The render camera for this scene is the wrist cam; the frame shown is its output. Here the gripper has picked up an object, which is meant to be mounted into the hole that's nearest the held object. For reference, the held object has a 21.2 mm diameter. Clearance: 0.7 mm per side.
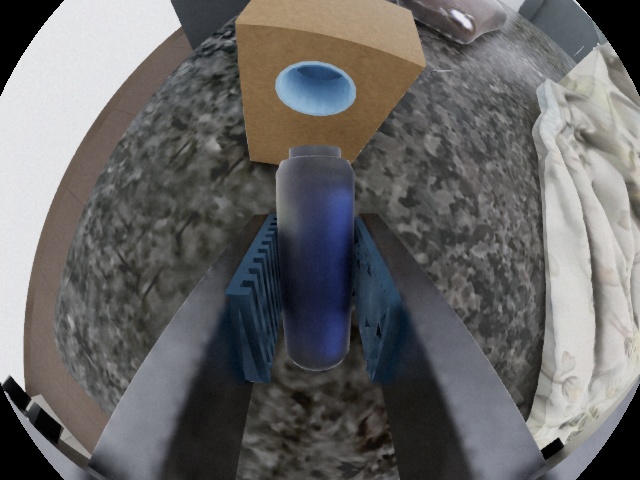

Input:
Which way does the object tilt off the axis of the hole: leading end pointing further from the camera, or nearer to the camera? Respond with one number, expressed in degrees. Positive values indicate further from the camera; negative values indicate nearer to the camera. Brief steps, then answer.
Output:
If it were straight, the object would be seen about 59° from end-on
It's seen about 81° from end-on
Its back end leans 81 - 59 = 22° further from the camera, so its leading end points nearer to the camera
Final answer: -22
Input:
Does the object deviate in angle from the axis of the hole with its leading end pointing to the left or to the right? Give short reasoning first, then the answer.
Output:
Leading end at (314,149)
50 mm back along its center line: (316,317)
If it were straight, that would be at (290,341)
The difference has a component of 28.6 px to the right
At about 3.61 px/mm, that's 28.6 / 3.61 = 7.9 mm
Its back end leans asin(7.9 / 50) = 9° that way, so its leading end points to the left
Final answer: Left
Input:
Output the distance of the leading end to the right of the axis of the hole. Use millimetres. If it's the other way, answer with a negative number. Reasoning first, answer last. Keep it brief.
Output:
Leading end at (314,149), hole at (315,91)
Gap along the axis ≈ 21.6 mm
Pushed straight in, it lands at (323,93)
Its miss has a component of 8.6 px to the right
Scale that way ≈ 3.21 px/mm
Offset = 8.6 / 3.21 = 2.7 mm
Final answer: +2.7
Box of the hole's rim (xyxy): [279, 64, 351, 113]
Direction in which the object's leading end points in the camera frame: [-0.01, -0.98, -0.21]
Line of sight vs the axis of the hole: 46 degrees
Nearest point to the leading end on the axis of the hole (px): (305,147)
